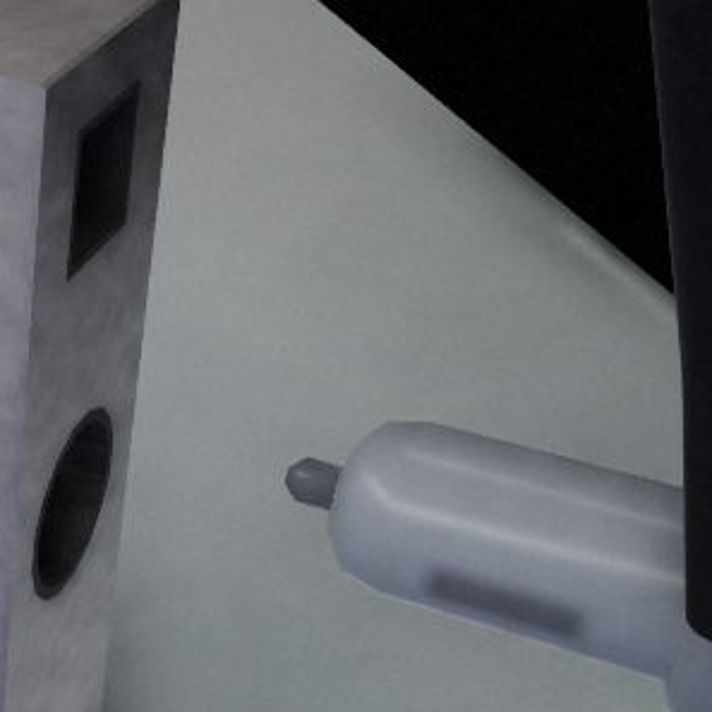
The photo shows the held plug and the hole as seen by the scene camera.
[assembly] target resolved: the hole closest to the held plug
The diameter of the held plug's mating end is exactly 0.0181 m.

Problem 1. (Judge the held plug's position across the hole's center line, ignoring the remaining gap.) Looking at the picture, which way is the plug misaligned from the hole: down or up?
Up
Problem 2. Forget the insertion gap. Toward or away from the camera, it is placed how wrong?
Too much toward the camera
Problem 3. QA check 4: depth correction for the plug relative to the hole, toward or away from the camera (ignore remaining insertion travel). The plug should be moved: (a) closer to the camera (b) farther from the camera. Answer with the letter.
b
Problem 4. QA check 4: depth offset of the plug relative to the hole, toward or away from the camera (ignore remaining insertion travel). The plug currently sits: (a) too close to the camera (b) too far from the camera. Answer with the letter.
a
